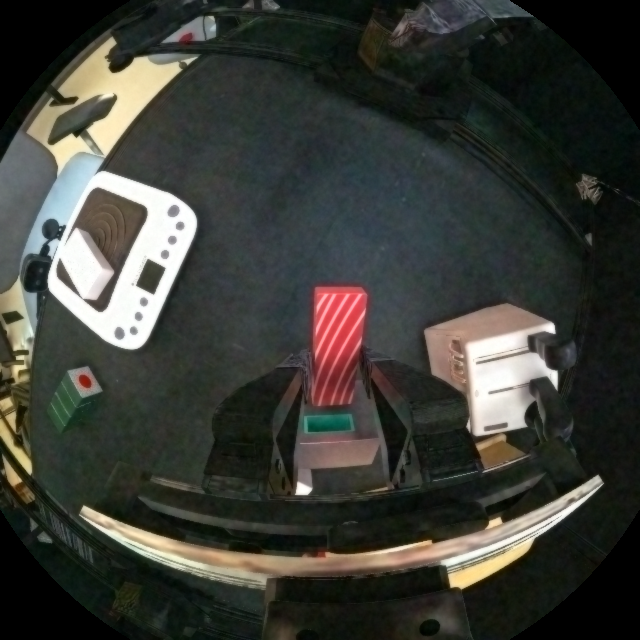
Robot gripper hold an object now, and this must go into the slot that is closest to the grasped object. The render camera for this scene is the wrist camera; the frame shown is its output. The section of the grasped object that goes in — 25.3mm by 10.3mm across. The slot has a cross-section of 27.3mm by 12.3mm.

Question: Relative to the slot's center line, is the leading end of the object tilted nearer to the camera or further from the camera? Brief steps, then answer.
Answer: If it were straight, the object would be seen about 42° from end-on
It's seen about 45° from end-on
Its back end leans 45 - 42 = 3° further from the camera, so its leading end points nearer to the camera
Final answer: Nearer

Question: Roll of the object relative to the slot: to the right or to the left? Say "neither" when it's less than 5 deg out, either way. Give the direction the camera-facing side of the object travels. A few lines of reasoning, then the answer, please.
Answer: Across its leading end, its midline runs from (312, 401) to (350, 398)
Matched to the slot, that would run from (311, 400) to (350, 399)
So it's rolled about 2° to the right
Final answer: neither

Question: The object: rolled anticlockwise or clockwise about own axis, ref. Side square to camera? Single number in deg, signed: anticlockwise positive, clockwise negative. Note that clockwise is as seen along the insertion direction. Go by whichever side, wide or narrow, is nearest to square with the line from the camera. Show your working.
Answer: Across its leading end, its midline runs from (312, 401) to (350, 398)
Square to the camera, that would run from (312, 398) to (350, 401)
So it's rolled about 12° anticlockwise
Final answer: 12

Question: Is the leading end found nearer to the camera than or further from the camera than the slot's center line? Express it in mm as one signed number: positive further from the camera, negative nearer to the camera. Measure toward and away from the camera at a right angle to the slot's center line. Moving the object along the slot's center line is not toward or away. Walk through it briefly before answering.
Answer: Leading end at (331, 399), slot at (328, 423)
Gap along the axis ≈ 8.7 mm
Pushed straight in, it lands at (330, 408)
Its miss has a component of 15.4 px further from the camera
Scale that way ≈ 1.18 px/mm
Offset = 15.4 / 1.18 = 13.1 mm
Final answer: 13.1

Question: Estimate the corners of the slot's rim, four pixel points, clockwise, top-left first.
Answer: (307, 416), (348, 415), (351, 430), (307, 432)

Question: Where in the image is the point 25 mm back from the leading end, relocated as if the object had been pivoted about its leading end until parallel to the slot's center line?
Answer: (333, 371)
